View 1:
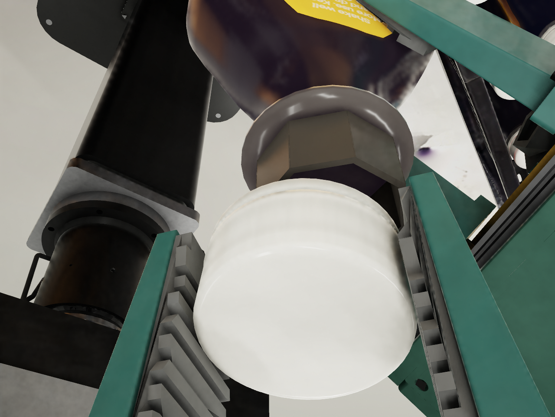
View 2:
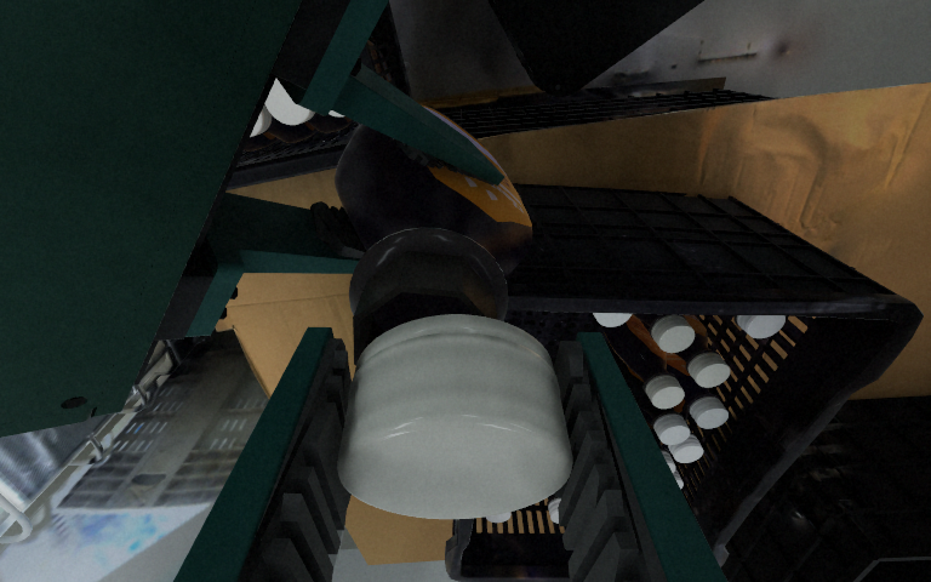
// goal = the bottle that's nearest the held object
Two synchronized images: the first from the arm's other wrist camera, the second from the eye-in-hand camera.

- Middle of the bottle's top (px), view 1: [332, 218]
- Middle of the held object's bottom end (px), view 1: [305, 259]
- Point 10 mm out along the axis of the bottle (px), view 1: [337, 256]
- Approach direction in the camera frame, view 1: [-0.02, -0.70, 0.71]
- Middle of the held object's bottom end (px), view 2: [455, 380]
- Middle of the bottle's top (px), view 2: [425, 348]
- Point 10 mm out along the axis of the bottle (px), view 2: [421, 383]
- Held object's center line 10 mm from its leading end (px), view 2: [455, 429]
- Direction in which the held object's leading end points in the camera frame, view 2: [-0.03, -0.68, 0.73]
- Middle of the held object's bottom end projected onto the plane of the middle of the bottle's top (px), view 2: [455, 349]
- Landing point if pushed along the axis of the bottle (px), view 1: [302, 225]
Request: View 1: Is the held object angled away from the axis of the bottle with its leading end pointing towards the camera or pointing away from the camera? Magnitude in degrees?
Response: 11 degrees away
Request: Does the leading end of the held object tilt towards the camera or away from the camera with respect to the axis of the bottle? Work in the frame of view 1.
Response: Away
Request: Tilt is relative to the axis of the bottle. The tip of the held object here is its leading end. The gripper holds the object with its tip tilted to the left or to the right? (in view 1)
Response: The tip is tilted to the right.
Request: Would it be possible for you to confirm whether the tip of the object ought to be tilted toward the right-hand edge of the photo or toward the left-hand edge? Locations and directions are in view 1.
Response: It ought to be tilted toward the left-hand edge.
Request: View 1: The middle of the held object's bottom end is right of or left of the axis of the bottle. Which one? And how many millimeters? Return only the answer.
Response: 6 mm left
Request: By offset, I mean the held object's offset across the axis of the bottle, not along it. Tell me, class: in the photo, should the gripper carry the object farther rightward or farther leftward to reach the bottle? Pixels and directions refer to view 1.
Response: It should carry it farther rightward.
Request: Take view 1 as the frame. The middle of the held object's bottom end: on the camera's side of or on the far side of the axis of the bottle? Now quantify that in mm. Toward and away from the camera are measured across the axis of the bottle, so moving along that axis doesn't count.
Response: 1 mm to the far side
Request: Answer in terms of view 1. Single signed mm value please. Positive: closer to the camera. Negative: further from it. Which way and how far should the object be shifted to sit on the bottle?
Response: 1
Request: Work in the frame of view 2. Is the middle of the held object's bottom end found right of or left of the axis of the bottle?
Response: Right
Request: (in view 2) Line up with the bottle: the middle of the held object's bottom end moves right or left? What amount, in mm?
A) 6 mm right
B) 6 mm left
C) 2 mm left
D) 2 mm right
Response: B
